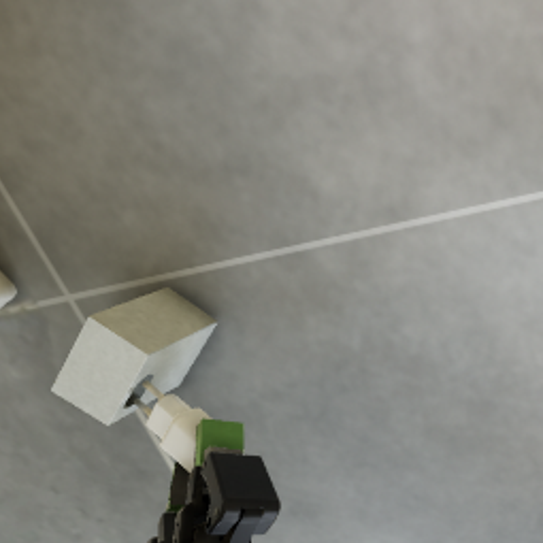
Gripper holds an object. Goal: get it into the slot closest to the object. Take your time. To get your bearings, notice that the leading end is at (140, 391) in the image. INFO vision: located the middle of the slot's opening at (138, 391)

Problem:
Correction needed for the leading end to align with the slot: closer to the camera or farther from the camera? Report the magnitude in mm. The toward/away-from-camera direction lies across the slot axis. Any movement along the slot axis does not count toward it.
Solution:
Hard to tell from this view: probably between 13.0 mm closer and 5.0 mm farther. A closer look or another angle would help.
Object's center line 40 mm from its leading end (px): (186, 432)

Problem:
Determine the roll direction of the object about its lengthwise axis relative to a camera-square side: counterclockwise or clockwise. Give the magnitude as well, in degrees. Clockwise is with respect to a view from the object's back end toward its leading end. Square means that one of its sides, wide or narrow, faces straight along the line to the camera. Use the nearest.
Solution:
Clockwise, 35.7°
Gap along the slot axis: 0.9 mm

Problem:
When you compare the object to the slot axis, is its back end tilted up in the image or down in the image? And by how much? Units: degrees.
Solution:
Down, 8.1°
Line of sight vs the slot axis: 73.2°

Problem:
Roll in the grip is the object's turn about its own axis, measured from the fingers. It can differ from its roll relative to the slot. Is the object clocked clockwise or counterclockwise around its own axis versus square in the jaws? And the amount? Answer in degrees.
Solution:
Counterclockwise, 3.1°
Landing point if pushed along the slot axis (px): (139, 390)
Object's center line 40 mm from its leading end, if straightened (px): (197, 427)

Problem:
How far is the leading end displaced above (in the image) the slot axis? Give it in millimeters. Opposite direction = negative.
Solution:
+0.4

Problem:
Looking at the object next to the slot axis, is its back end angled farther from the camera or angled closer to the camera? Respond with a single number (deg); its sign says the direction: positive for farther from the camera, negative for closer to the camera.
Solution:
-8.4
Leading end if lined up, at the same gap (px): (139, 392)
